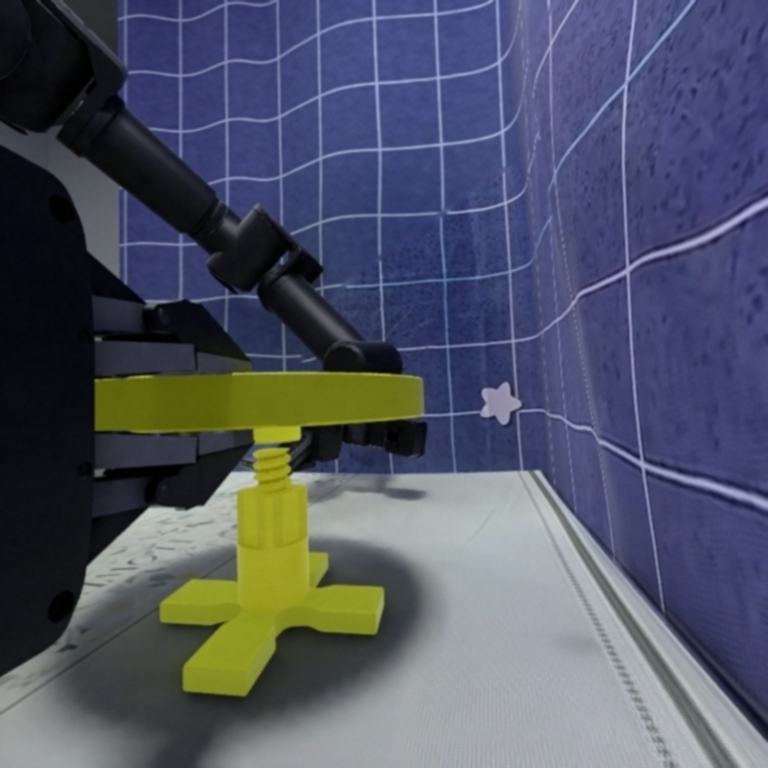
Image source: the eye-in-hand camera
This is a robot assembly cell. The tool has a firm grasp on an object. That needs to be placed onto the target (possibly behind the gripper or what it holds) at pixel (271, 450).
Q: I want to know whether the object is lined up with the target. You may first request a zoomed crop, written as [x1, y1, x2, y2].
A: [190, 380, 300, 490]
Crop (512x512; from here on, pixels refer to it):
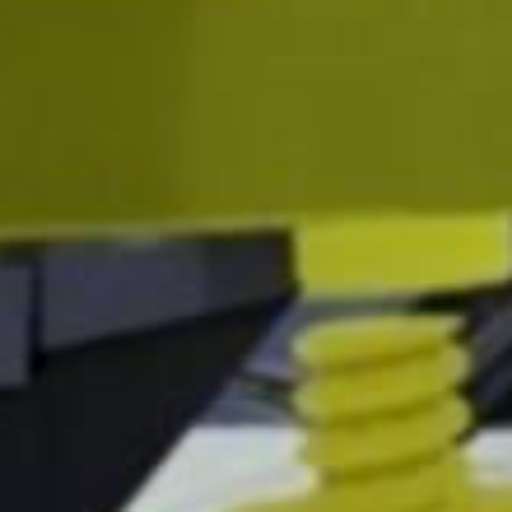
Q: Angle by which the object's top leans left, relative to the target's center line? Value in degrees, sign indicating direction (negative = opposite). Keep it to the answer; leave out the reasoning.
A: 0
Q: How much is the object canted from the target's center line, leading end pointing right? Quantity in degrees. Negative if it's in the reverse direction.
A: 0
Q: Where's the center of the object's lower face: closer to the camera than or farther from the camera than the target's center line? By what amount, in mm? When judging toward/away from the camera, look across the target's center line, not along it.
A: Hard to tell from this view: probably between 2.0 mm closer and 19.0 mm farther. I'd look again from closer, or from another side.
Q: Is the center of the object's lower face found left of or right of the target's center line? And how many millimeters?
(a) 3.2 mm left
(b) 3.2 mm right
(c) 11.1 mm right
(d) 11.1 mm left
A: a
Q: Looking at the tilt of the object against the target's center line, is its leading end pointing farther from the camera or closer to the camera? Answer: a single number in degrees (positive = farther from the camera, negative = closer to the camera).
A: -1
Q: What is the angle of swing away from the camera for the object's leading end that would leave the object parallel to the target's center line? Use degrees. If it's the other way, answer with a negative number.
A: 1
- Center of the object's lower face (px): [354, 283]
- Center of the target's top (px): [381, 326]
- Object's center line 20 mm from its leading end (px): [351, 130]
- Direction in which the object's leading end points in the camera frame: [0.03, 1.00, -0.05]
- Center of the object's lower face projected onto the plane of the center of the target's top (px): [355, 325]
